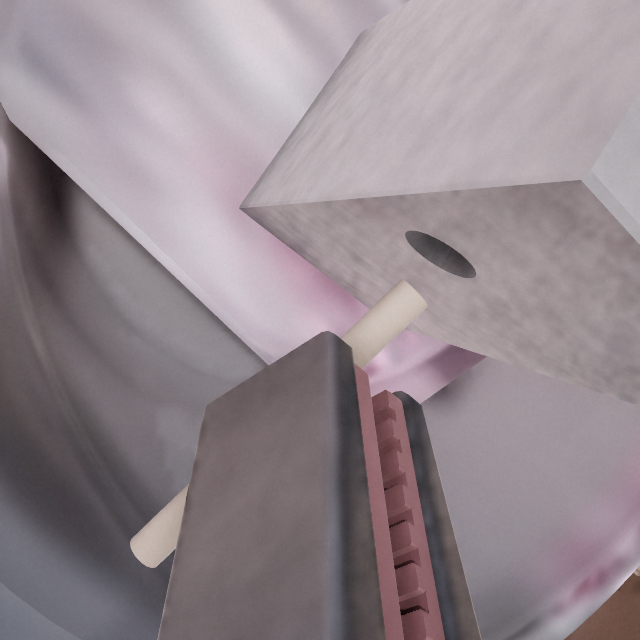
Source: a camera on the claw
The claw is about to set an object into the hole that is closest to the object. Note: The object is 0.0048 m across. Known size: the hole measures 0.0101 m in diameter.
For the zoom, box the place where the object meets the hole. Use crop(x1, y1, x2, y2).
crop(280, 180, 510, 410)
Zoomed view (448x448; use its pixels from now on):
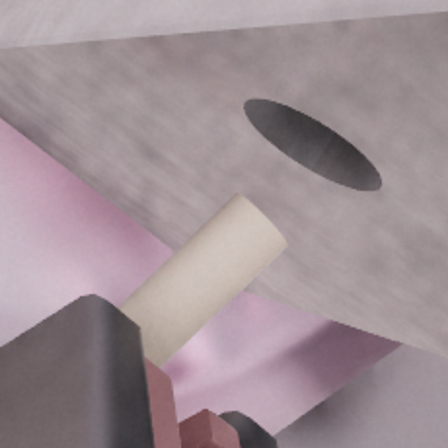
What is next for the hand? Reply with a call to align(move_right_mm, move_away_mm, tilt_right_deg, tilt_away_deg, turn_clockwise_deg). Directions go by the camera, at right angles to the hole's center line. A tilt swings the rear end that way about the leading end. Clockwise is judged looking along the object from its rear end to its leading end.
align(0.1, -2.2, 13, -5, 0)
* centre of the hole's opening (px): (311, 145)
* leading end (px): (261, 219)
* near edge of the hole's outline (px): (325, 125)
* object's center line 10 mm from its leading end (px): (151, 325)
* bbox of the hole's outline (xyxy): [243, 98, 382, 191]
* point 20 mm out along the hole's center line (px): (139, 409)
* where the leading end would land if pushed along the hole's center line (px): (304, 153)
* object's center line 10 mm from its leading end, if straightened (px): (178, 347)
